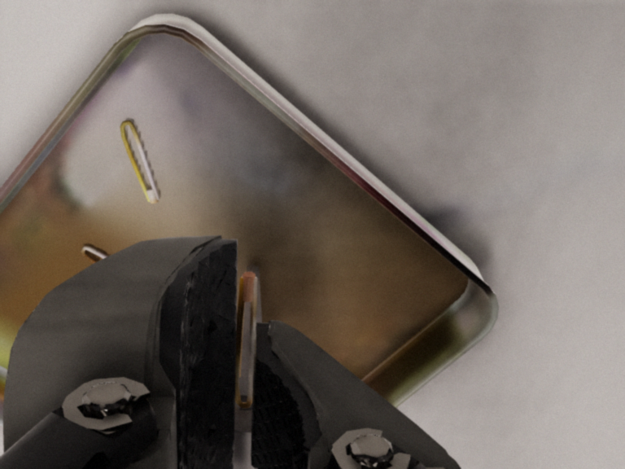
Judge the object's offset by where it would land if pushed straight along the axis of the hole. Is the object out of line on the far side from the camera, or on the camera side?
On the camera side, 2 mm.
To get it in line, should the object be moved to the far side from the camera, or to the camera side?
To the far side from the camera, 2 mm.
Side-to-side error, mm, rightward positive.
-2 mm
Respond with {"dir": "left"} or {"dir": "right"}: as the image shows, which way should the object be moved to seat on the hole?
{"dir": "right"}
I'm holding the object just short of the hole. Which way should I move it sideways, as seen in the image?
Right.
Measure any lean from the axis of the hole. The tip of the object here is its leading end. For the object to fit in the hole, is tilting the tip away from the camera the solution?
Yes
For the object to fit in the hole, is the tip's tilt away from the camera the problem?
No
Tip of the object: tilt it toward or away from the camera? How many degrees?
Away, 8°
